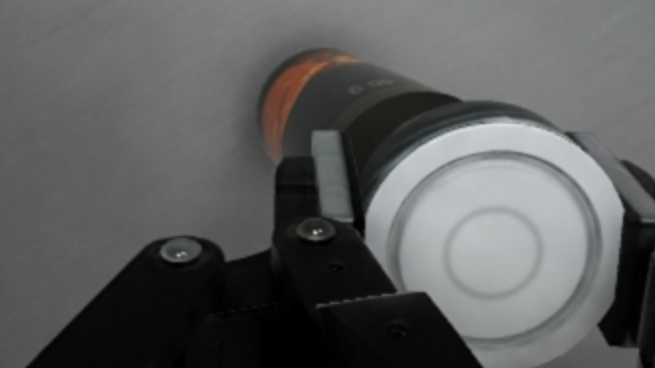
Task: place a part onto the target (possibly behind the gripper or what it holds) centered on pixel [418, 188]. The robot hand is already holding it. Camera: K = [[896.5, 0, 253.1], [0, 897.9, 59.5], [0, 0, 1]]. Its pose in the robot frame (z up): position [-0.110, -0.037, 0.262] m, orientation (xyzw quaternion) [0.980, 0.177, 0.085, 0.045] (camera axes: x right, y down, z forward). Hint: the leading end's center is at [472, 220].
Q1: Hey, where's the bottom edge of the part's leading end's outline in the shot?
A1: [466, 333]
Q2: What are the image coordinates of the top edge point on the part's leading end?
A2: [479, 100]
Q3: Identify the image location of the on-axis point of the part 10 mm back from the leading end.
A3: [488, 246]
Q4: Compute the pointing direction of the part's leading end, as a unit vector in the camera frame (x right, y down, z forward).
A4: [0.00, -0.22, 0.98]
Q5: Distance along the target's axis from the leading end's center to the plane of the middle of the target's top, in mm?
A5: 37.1 mm
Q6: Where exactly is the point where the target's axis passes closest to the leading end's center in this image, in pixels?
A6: [493, 247]
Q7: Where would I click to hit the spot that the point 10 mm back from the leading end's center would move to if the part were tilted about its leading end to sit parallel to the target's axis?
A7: [498, 239]
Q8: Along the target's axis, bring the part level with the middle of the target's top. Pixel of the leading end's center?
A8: [401, 166]
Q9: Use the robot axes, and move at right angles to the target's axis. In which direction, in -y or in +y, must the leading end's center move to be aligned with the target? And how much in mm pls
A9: -y, 3.1 mm
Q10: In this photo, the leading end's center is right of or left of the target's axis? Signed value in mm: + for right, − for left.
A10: -3.7
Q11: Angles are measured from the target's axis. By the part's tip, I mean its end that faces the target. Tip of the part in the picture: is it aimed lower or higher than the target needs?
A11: higher
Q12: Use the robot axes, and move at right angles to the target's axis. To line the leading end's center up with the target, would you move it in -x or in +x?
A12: +x
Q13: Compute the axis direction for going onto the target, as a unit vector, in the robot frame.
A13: [0.00, 0.00, -1.00]
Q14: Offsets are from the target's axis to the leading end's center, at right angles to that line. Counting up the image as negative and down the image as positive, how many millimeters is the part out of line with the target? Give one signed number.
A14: -4.7 mm
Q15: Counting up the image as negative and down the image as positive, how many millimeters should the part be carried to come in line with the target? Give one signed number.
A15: +4.7 mm
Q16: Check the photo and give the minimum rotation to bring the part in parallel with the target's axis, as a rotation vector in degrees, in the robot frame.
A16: [-8, 6, 0]
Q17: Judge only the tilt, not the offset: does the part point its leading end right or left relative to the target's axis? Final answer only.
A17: right
